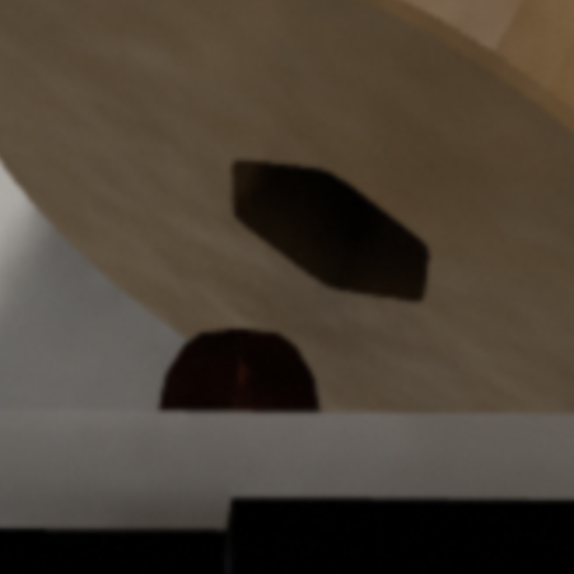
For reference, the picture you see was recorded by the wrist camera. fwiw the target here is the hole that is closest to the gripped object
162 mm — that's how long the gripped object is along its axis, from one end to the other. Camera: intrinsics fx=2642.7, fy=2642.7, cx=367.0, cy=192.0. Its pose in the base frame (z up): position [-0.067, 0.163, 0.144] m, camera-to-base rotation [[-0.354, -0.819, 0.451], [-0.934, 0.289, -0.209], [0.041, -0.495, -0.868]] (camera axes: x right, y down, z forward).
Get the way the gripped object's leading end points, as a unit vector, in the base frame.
[0.91, -0.34, 0.25]
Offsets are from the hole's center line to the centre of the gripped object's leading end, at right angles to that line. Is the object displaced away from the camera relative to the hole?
Yes
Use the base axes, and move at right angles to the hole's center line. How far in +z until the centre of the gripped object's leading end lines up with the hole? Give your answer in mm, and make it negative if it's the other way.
3.7
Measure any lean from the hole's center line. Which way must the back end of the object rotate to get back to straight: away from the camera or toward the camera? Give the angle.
Toward the camera, 10°
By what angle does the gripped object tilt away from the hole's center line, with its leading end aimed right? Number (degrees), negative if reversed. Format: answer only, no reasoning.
-28
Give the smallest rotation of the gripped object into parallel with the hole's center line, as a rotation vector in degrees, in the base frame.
[11, 10, -26]
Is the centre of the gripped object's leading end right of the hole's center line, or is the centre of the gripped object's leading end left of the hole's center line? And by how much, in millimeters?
Left, 1.1 mm
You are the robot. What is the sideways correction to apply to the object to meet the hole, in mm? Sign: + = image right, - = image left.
+1.1 mm
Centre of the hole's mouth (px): x=328, y=231
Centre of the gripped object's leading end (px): x=241, y=337
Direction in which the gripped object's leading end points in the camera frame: [0.01, -0.96, 0.26]
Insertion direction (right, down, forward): [0.44, -0.77, 0.46]
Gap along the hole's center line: 5.4 mm
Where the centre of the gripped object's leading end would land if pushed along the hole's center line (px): x=291, y=251
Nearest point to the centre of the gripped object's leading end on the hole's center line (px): x=278, y=319
